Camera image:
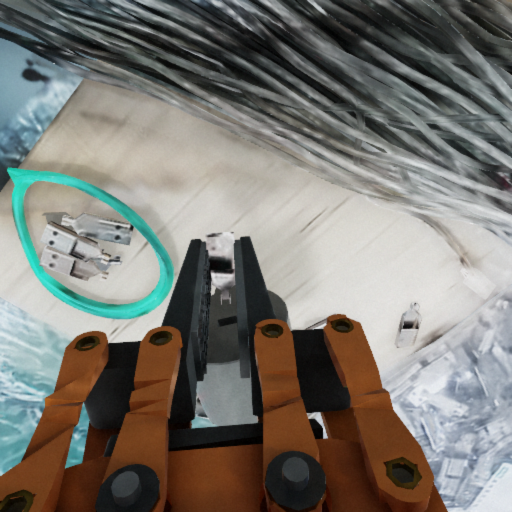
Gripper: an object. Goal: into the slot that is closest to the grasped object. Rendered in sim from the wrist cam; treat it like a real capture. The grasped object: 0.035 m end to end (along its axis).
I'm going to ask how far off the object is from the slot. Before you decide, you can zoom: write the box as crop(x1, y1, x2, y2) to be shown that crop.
crop(150, 200, 280, 330)
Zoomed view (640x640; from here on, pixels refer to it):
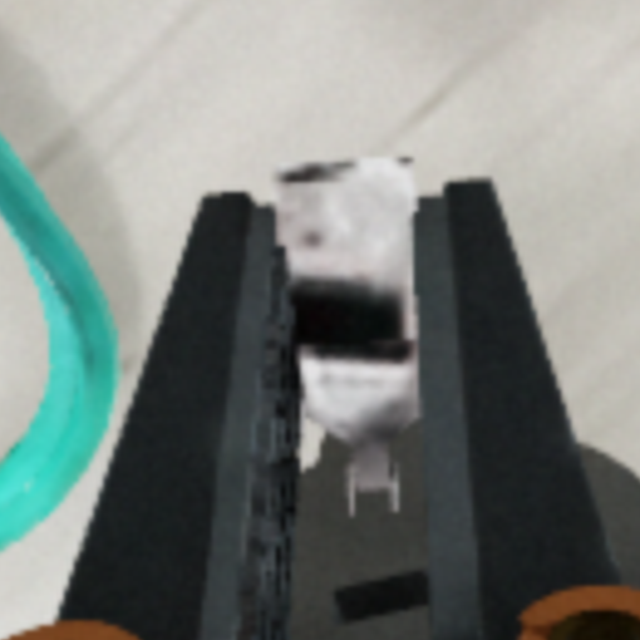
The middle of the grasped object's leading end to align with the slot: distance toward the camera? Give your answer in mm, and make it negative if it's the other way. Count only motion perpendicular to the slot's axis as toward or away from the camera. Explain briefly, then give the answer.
Leading end at [373, 500], slot at [397, 593]
Gap along the axis ≈ 9.8 mm
Pushed straight in, it lands at [399, 579]
Its miss has a component of 12.2 px away from the camera
Scale that way ≈ 6.22 px/mm
Offset = 12.2 / 6.22 = 2.0 mm
So: 2.0
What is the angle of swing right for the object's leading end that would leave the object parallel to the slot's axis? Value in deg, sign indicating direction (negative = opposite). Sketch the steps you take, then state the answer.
Leading end at [373, 500]
30 mm back along its center line: [348, 222]
If it were straight, that would be at [286, 231]
The difference has a component of 61.4 px right
At about 11.44 px/mm, that's 61.4 / 11.44 = 5.4 mm
Its tail end leans asin(5.4 / 30) = 10° that way, so its leading end points left
So: 10
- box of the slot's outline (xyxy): [330, 560, 465, 627]
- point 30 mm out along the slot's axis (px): [313, 336]
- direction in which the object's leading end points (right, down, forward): [0.04, 0.87, 0.49]
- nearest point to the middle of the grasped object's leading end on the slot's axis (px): [371, 513]
